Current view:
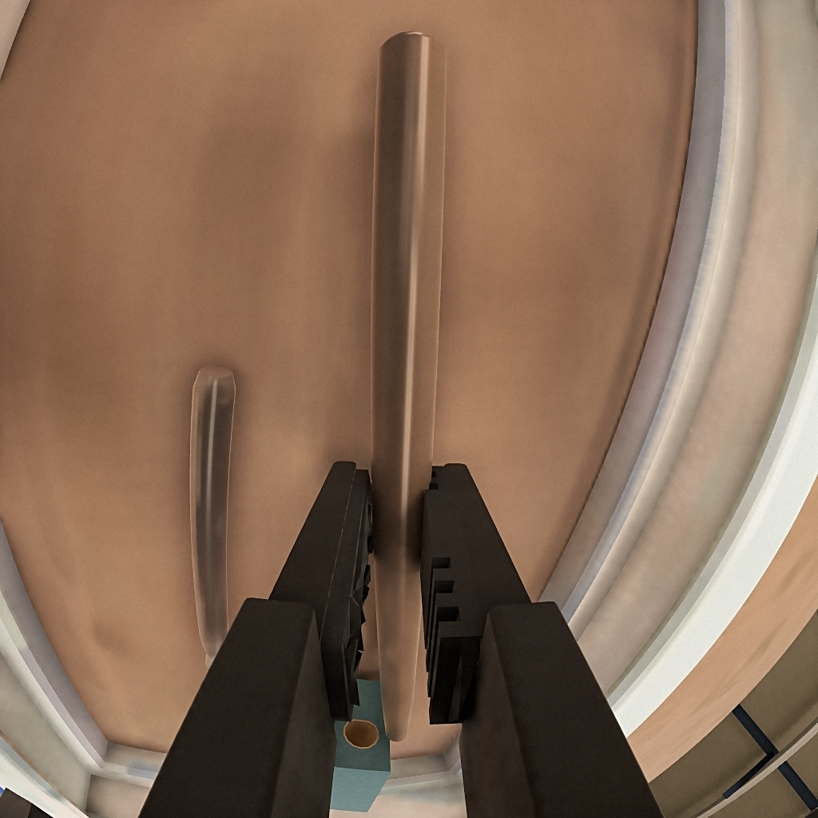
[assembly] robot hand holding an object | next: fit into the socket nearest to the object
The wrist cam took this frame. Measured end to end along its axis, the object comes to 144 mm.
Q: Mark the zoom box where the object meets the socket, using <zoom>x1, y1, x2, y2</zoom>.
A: <zoom>300, 658, 460, 818</zoom>
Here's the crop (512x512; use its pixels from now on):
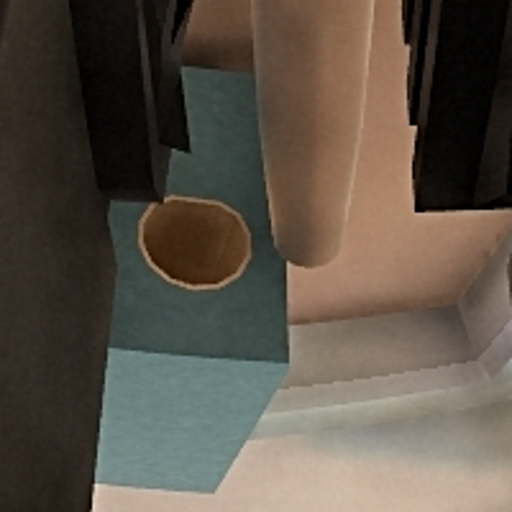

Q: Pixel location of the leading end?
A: (308, 246)

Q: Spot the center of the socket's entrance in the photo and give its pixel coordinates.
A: (193, 240)

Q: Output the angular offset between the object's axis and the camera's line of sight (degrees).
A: 28

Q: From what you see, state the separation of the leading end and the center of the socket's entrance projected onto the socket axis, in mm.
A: 3.0

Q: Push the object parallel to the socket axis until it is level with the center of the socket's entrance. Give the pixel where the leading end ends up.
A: (301, 260)

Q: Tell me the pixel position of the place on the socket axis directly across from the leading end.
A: (199, 225)

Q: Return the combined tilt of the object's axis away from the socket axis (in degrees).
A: 11

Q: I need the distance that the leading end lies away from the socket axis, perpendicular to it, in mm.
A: 9.1
